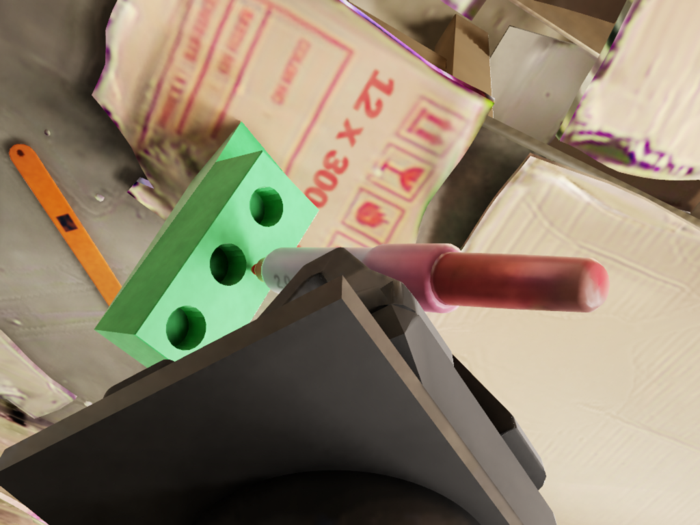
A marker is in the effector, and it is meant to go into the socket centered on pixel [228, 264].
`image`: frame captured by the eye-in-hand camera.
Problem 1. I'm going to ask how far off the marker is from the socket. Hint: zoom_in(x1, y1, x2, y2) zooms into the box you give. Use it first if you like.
zoom_in(190, 200, 320, 330)
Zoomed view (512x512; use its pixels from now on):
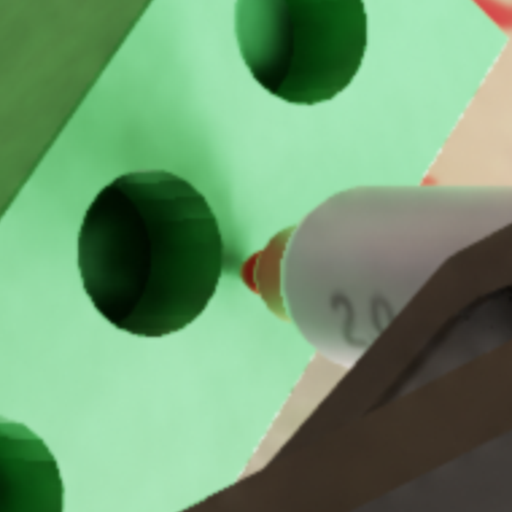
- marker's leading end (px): (248, 272)
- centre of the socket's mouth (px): (151, 253)
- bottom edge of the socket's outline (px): (154, 337)
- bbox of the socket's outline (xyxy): [77, 169, 222, 336]
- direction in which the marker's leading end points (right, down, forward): [-0.62, -0.02, 0.78]
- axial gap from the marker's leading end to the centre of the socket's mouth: 0.1 cm
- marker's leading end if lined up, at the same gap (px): (156, 252)
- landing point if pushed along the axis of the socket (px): (243, 272)
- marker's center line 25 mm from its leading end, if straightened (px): (411, 267)
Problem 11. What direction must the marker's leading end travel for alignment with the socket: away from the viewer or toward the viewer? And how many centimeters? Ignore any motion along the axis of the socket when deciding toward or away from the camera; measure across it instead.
toward, 1.0 cm
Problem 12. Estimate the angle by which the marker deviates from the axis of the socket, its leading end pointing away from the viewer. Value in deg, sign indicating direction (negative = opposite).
3
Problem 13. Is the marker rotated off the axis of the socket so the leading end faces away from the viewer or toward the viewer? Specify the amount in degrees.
away, 3°
